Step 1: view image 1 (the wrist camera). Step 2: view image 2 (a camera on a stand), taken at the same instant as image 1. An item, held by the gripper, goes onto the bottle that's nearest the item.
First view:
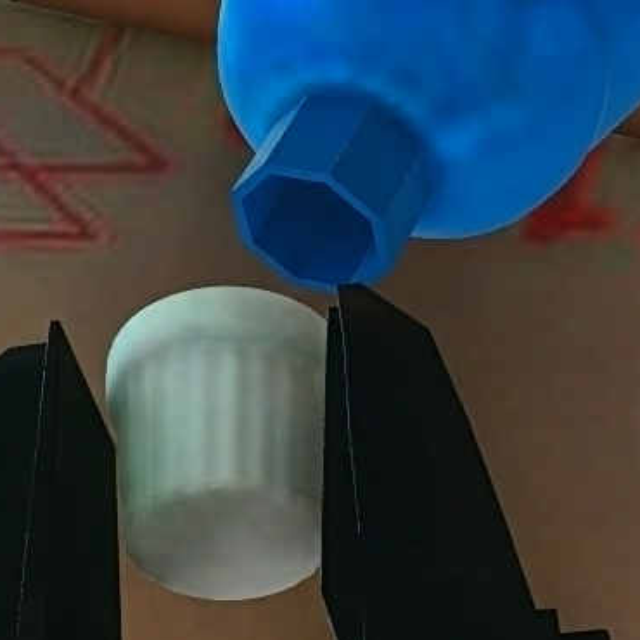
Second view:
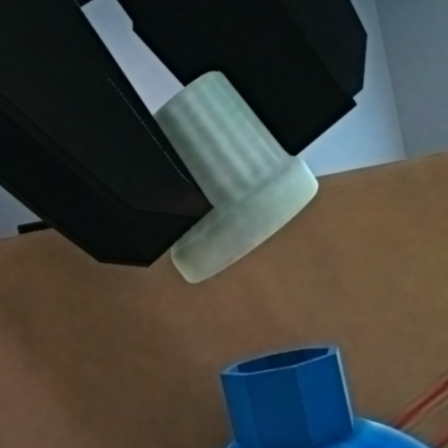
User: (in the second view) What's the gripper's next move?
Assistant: Tilt the item's rear end 22° right and 15° farther from the camera, pivoting on its leading end. Then slide it straight on.
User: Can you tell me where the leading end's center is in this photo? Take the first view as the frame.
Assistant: (227, 365)
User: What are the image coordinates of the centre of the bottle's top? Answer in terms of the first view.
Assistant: (309, 231)
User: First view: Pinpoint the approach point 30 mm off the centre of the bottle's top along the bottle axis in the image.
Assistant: (193, 423)
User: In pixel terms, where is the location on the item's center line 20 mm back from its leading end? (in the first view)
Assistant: (227, 515)
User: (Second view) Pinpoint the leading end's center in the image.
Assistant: (251, 238)
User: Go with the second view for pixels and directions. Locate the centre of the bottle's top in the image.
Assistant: (278, 360)
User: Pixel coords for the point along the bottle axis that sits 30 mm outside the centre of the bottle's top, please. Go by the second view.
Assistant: (239, 188)
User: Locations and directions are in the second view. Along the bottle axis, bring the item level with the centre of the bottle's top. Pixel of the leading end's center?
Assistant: (278, 359)
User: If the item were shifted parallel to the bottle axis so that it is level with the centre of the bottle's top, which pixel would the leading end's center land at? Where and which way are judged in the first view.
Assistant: (308, 231)
